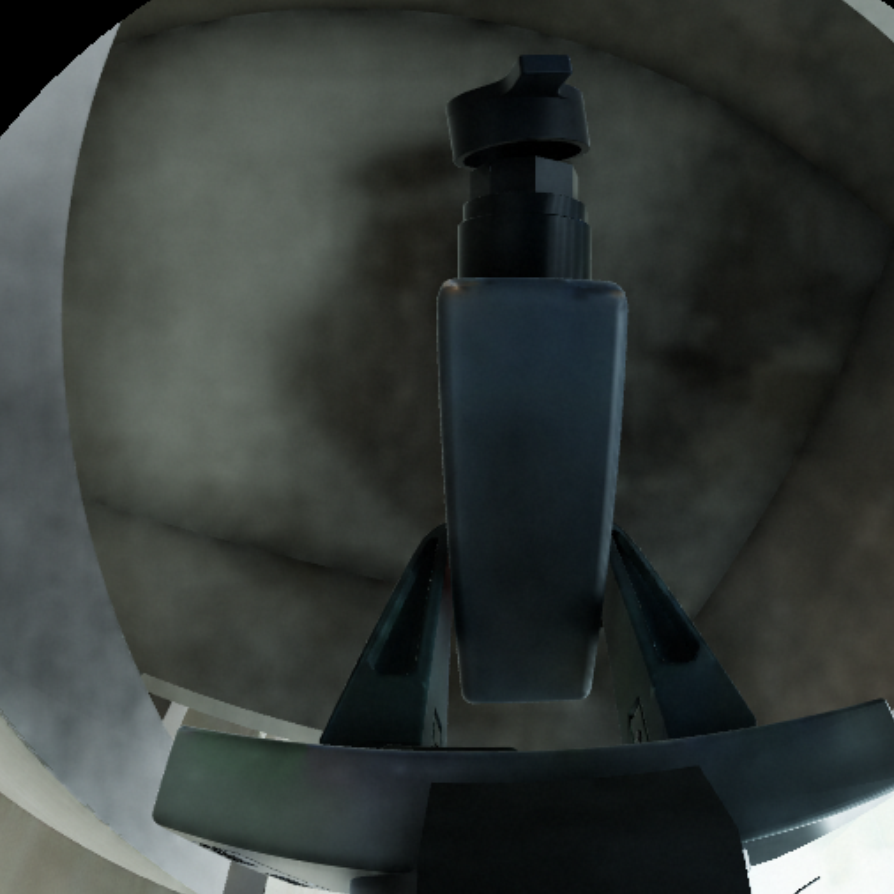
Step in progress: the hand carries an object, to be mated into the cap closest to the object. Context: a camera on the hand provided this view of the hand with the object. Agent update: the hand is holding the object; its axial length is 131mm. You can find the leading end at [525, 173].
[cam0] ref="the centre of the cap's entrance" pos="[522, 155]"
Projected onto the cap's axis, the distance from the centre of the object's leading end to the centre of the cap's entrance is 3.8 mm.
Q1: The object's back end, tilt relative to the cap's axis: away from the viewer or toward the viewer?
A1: toward
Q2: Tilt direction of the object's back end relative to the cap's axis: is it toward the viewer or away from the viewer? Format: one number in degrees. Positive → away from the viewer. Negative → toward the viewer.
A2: -7.4
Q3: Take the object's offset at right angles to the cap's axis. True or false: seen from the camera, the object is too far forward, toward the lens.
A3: False
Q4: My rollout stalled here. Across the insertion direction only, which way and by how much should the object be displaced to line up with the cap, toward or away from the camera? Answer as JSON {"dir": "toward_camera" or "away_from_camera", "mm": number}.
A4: {"dir": "toward_camera", "mm": 4.0}
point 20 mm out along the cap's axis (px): [533, 234]
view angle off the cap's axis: 76.2°
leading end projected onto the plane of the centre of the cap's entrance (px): [523, 159]
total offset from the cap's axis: 4.0 mm
